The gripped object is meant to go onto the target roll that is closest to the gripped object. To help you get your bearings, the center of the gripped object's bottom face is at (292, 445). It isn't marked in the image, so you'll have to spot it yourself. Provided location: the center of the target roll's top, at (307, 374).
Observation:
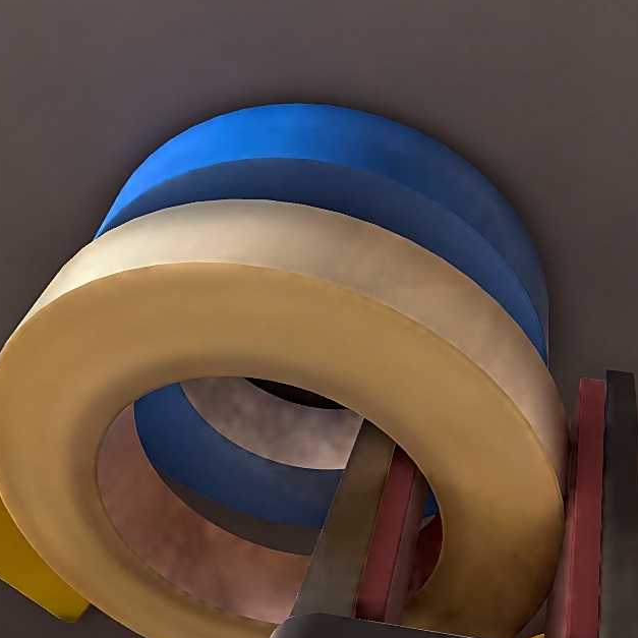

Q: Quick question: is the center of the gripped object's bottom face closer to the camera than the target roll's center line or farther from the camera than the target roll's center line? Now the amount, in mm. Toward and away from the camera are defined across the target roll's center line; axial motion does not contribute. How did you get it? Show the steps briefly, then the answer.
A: Leading end at (292, 445), target roll at (307, 374)
Gap along the axis ≈ 19.9 mm
Pushed straight on, it lands at (316, 350)
Its miss has a component of 25.5 px closer to the camera
Scale that way ≈ 5.1 px/mm
Offset = 25.5 / 5.1 = 5.0 mm
=> Closer, 5.0 mm
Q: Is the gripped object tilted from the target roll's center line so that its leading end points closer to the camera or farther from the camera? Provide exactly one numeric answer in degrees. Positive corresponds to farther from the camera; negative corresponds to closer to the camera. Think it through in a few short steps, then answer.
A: If it were straight, the gripped object would be seen about 46° from end-on
It's seen about 45° from end-on
Its tail end leans 46 - 45 = 1° closer to the camera, so its leading end points farther from the camera
=> 1
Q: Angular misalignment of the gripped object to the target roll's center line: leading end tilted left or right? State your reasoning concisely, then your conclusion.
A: Leading end at (292, 445)
10 mm back along its center line: (273, 498)
If it were straight, that would be at (278, 501)
The difference has a component of 5.5 px left
At about 8.0 px/mm, that's 5.5 / 8.0 = 0.7 mm
Its tail end leans asin(0.7 / 10) = 4° that way, so its leading end points right
=> Right
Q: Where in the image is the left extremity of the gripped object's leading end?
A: (26, 364)
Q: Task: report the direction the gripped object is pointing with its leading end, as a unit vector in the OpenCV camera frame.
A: [0.17, -0.67, 0.72]
